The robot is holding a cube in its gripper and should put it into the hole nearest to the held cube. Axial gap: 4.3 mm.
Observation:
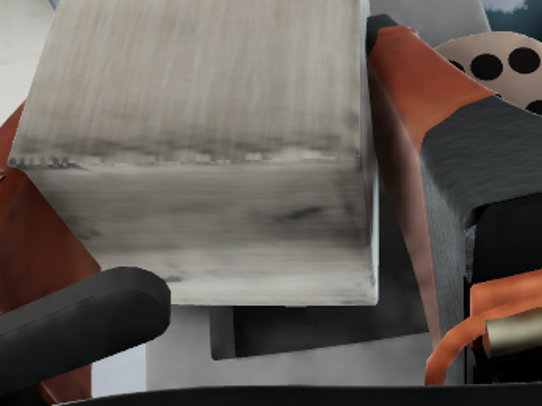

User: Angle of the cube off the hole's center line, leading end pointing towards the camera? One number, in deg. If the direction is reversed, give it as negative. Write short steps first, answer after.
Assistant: If it were straight, the cube would be seen about 30° from end-on
It's seen about 33° from end-on
Its back end leans 33 - 30 = 3° away from the camera, so its leading end points towards the camera
So: 3

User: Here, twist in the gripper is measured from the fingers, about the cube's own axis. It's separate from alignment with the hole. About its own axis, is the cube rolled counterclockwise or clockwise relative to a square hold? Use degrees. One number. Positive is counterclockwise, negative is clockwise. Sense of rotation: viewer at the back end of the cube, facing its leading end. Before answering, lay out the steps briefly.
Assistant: Across its leading end, its midline runs from [136, 192] to [378, 187]
Square in the fingers, that would run from [134, 211] to [376, 166]
So it's rolled about 11° clockwise
So: -11

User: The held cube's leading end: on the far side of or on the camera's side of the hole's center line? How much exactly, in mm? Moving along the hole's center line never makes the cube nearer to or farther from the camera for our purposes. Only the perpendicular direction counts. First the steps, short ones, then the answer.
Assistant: Leading end at [253, 190], hole at [334, 216]
Gap along the axis ≈ 4.3 mm
Pushed straight in, it lands at [257, 200]
Its miss has a component of 37.5 px away from the camera
Scale that way ≈ 4.54 px/mm
Offset = 37.5 / 4.54 = 8.3 mm
So: far side, 8.3 mm

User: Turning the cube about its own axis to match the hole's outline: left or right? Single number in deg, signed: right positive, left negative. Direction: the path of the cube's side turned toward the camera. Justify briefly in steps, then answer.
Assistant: Across its leading end, its midline runs from [136, 192] to [378, 187]
Matched to the hole, that would run from [134, 206] to [377, 171]
So it's rolled about 8° left
So: 8
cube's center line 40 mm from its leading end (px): [206, 55]
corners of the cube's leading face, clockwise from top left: [155, 96], [377, 85], [377, 306], [115, 303]
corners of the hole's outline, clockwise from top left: [201, 125], [438, 87], [491, 321], [211, 360]
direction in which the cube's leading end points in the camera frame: [0.18, 0.61, 0.77]
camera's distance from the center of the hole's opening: 15.0 cm
